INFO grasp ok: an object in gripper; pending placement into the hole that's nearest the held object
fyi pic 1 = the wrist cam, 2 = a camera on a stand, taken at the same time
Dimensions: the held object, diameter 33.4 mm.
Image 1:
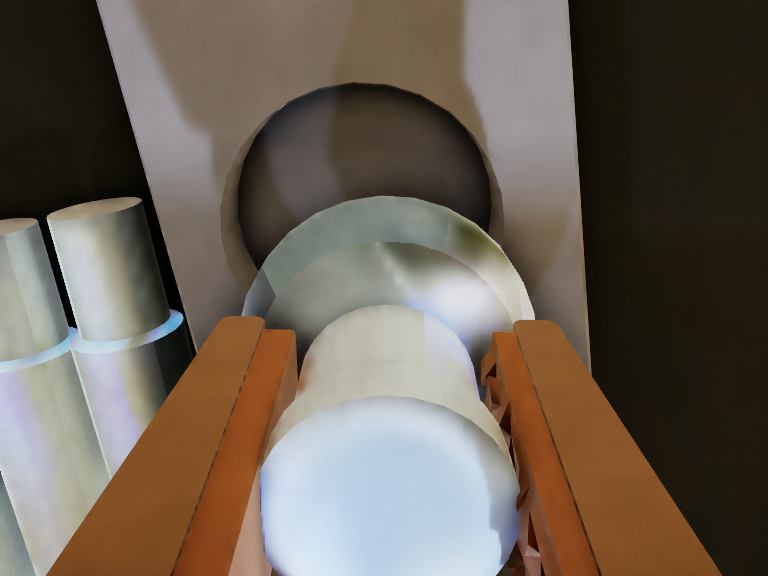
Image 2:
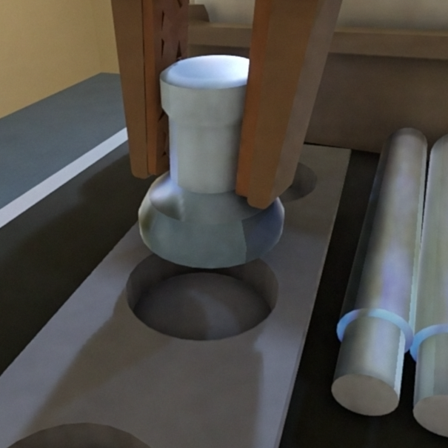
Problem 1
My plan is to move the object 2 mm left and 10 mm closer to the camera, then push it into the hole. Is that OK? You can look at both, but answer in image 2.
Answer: Yes. It's already straight, so go ahead.
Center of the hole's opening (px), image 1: (362, 230)
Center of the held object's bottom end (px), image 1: (387, 336)
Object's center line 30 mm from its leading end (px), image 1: (387, 490)
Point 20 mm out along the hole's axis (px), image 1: (356, 283)
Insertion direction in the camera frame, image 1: [0.00, -0.34, 0.94]
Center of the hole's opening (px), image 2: (201, 284)
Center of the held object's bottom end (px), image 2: (210, 224)
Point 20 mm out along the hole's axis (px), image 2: (200, 209)
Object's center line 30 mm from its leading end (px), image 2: (211, 90)
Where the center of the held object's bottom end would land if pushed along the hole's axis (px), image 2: (209, 258)
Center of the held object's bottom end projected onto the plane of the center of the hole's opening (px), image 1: (387, 305)

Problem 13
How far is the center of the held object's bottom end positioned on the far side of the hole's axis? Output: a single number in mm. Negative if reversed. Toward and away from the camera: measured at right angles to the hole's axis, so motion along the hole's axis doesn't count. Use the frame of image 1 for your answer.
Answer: +10

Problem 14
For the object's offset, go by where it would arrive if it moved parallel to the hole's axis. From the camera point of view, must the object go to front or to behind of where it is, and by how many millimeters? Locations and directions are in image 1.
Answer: To front, 10 mm
